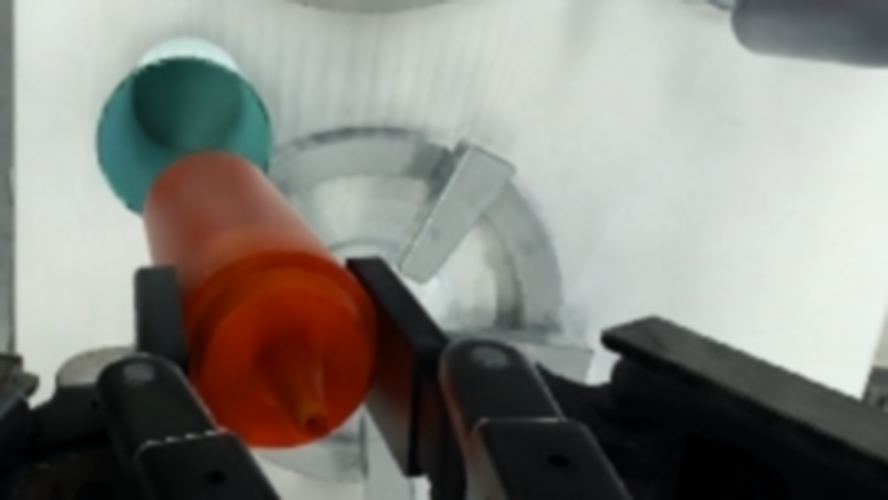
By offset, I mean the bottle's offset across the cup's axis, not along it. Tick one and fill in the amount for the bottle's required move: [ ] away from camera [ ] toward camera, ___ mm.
Toward camera, 13.4 mm
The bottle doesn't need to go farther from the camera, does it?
No, it doesn't.
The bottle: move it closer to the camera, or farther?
Closer
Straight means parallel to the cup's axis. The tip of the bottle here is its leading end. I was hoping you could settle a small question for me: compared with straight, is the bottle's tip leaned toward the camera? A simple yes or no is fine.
No
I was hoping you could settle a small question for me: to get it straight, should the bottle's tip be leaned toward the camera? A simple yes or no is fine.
Yes
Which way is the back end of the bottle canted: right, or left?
It's canted right.
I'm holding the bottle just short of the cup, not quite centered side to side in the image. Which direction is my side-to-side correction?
Leftward.
